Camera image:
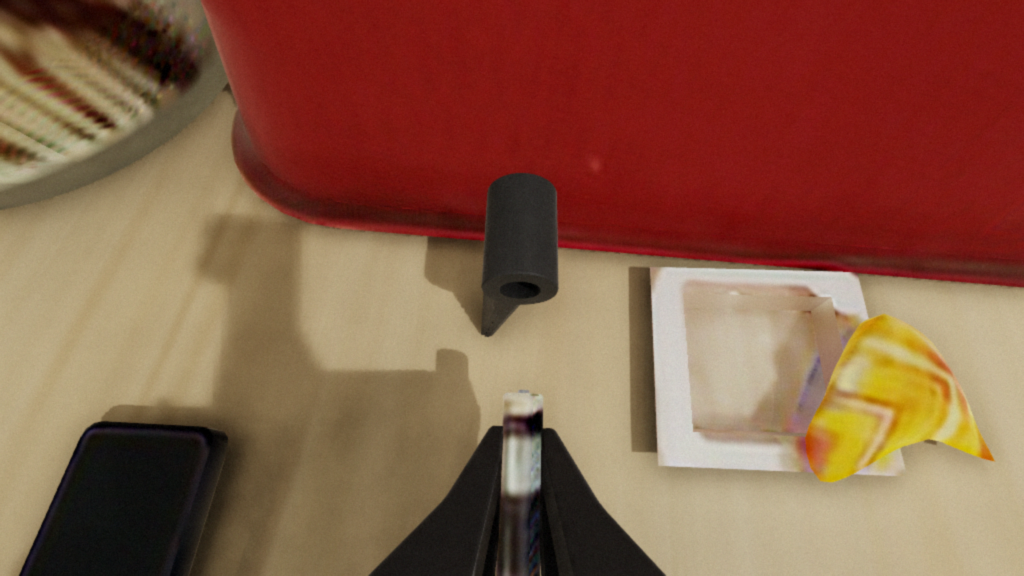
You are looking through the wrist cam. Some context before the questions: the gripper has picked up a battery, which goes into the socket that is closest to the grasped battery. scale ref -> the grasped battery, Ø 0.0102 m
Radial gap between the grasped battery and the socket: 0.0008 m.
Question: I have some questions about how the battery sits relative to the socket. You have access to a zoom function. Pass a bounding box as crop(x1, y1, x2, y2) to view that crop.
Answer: crop(300, 226, 650, 576)
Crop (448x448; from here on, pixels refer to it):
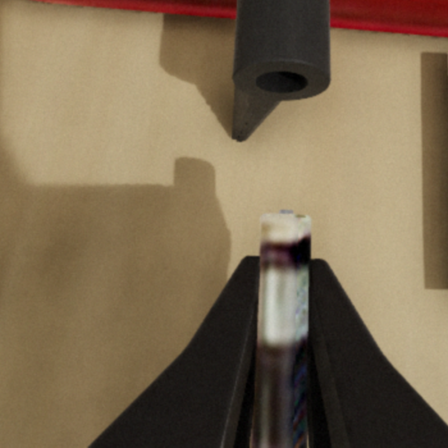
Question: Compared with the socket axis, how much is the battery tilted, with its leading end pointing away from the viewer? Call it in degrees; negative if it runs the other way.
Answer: -7.7
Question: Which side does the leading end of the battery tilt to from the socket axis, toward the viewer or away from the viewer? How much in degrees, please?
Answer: toward, 7.7°
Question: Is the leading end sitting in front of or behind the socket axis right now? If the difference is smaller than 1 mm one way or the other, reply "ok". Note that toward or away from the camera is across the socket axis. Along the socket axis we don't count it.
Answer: ok
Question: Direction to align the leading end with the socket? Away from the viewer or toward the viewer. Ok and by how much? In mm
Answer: away, 0.3 mm
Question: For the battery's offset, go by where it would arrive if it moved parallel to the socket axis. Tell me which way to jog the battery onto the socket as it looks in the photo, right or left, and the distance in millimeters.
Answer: Left, 1.5 millimeters
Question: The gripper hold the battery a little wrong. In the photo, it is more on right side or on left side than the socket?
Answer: Right side
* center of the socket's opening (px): x=281, y=82
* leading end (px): x=286, y=210
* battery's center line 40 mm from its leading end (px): x=279, y=435
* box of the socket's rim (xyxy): [255, 71, 308, 92]
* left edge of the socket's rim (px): x=254, y=82
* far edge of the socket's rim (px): x=281, y=93
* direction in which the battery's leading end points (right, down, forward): [0.04, -0.96, 0.29]
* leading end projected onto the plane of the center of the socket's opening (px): x=288, y=82
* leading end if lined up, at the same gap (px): x=278, y=210
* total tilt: 7.7°
